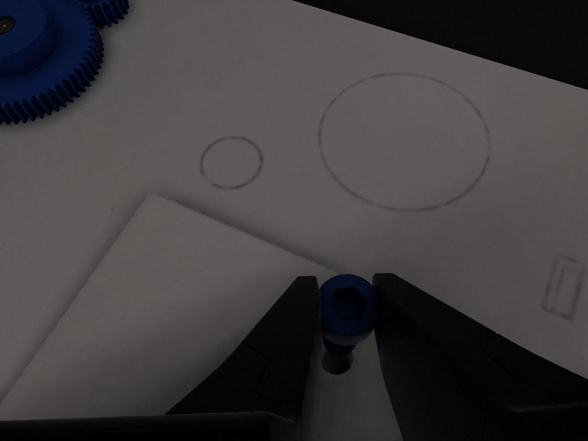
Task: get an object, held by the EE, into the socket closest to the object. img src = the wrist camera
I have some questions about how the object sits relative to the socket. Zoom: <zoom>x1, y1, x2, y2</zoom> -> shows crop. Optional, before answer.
<zoom>280, 290, 380, 390</zoom>
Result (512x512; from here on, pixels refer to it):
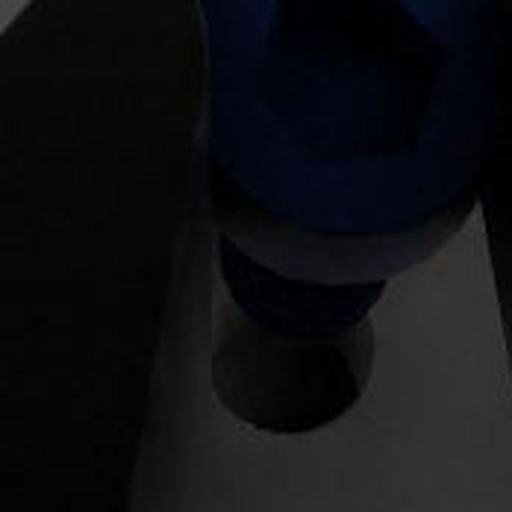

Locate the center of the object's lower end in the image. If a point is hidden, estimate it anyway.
(303, 253)

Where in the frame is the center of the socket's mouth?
(286, 343)

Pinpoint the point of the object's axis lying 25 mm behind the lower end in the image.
(341, 96)

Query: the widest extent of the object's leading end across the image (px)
176 px

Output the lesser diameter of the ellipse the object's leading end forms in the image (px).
167 px

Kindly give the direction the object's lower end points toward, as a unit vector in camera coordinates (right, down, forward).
[0.02, 0.46, 0.89]

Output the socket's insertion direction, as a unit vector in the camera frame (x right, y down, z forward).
[0.04, 0.47, 0.88]

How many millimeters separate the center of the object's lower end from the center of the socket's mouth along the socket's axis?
Can't tell exactly when looking along the axis: probably 3 to 19 mm. A look from the side would help.

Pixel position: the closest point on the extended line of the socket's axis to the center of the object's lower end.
(293, 283)

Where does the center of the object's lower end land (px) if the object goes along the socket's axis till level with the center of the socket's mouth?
(295, 315)

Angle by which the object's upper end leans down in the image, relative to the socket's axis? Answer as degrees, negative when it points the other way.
+0.7

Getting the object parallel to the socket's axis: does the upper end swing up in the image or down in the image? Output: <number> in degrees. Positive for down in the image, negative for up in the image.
-0.7

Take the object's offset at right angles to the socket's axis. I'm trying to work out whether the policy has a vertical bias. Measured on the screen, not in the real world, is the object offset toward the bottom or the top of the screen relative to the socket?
Top

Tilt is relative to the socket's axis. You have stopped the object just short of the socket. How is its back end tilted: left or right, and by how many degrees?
Right, 1.6°

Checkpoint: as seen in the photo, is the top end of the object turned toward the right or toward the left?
right
